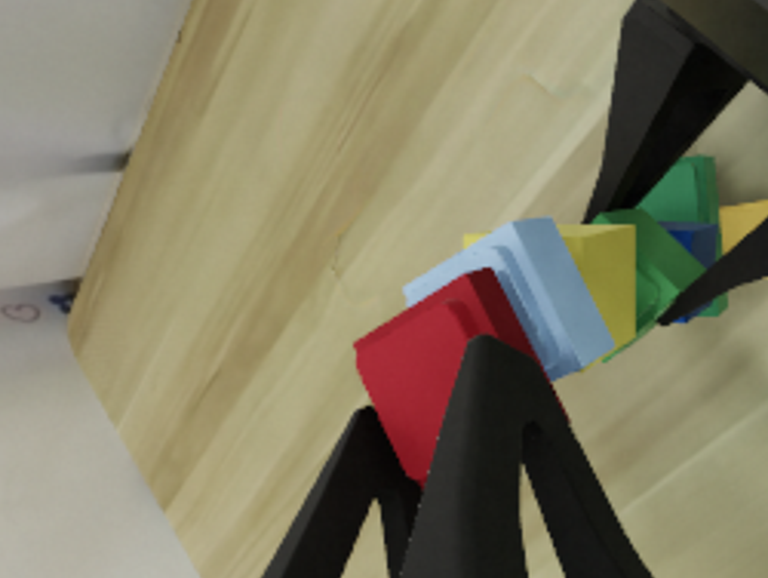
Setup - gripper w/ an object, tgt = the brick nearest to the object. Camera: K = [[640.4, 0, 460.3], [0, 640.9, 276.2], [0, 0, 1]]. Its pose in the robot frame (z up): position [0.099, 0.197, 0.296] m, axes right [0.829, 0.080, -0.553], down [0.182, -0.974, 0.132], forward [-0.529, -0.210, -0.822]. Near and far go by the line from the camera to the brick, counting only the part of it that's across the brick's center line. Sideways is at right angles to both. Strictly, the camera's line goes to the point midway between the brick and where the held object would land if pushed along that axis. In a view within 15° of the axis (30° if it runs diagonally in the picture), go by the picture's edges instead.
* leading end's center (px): [469, 373]
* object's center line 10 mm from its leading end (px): [440, 388]
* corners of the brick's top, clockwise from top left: [400, 296], [493, 239], [555, 368], [452, 412]
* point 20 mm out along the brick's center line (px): [410, 352]
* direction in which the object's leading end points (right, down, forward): [0.54, -0.14, 0.83]
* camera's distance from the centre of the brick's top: 12.9 cm
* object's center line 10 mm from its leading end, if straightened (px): [439, 387]
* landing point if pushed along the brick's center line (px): [480, 368]

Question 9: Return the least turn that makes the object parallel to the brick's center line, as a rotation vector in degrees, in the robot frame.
[-1, -1, 0]

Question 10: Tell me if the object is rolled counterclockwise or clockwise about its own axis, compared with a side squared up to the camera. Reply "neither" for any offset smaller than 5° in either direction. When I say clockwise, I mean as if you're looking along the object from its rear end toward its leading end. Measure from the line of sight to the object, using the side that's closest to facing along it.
neither

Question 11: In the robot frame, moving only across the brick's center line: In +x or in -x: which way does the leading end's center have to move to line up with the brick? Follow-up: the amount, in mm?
2.7 mm -x

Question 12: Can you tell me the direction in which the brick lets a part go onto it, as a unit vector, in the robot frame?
[0.00, 0.00, -1.00]

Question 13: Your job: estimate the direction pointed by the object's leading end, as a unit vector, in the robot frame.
[-0.01, 0.01, -1.00]
